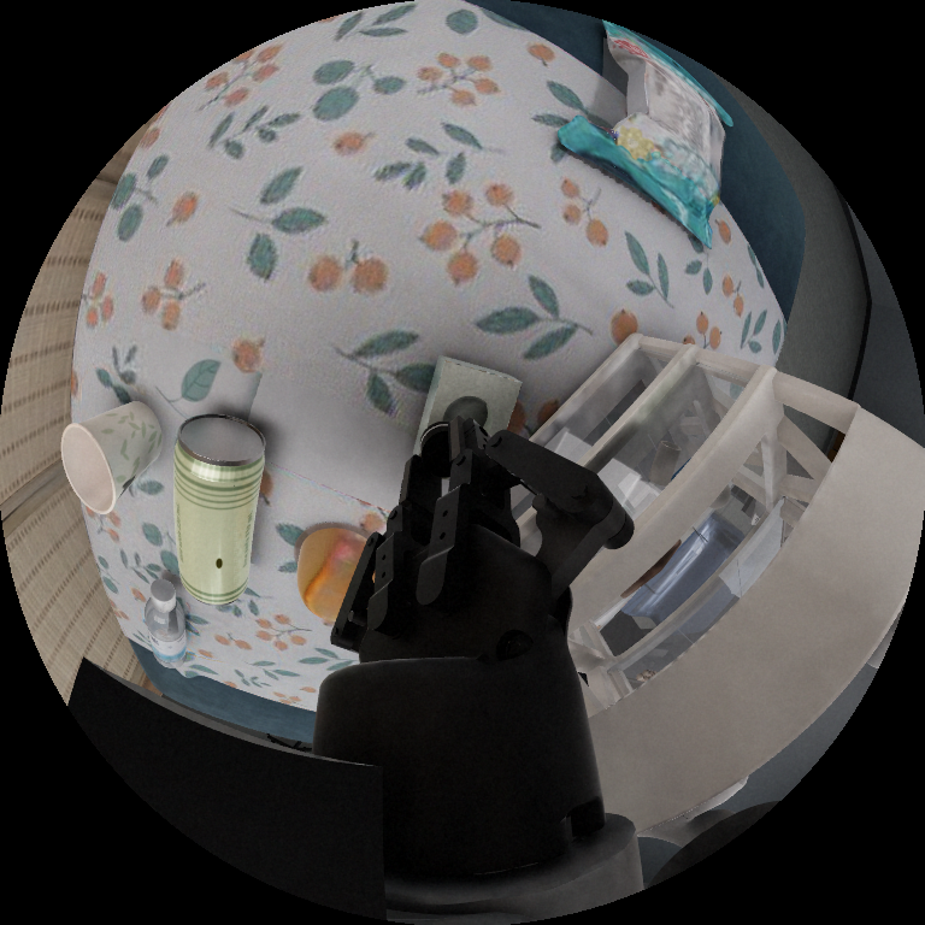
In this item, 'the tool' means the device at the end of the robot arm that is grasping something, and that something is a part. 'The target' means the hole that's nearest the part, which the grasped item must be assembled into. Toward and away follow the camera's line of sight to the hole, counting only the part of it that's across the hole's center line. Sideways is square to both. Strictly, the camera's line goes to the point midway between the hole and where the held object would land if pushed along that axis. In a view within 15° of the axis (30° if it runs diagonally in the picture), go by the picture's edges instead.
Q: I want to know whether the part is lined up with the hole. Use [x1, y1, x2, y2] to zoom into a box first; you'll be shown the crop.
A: [350, 360, 510, 520]
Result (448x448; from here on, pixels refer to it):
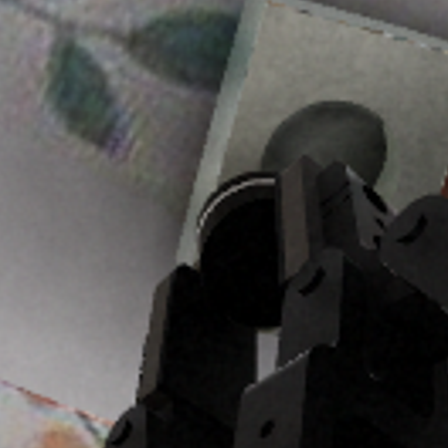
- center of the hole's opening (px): [331, 169]
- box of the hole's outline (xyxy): [260, 100, 400, 235]
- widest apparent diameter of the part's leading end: 126 px
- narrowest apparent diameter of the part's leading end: 114 px
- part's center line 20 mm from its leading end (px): [271, 265]
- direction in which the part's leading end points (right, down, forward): [-0.19, -0.42, 0.89]
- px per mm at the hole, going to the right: 4.5
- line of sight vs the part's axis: 23°
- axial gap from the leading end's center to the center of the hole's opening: 10.4 mm
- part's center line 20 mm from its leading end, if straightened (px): [271, 266]
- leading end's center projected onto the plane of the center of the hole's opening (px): [252, 211]
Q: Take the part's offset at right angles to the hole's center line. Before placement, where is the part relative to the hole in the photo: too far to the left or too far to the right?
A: It's too far to the left.
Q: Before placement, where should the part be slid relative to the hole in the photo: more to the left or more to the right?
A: It should be slid more to the right.
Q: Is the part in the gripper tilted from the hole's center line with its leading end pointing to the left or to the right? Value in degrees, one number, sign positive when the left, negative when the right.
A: 0
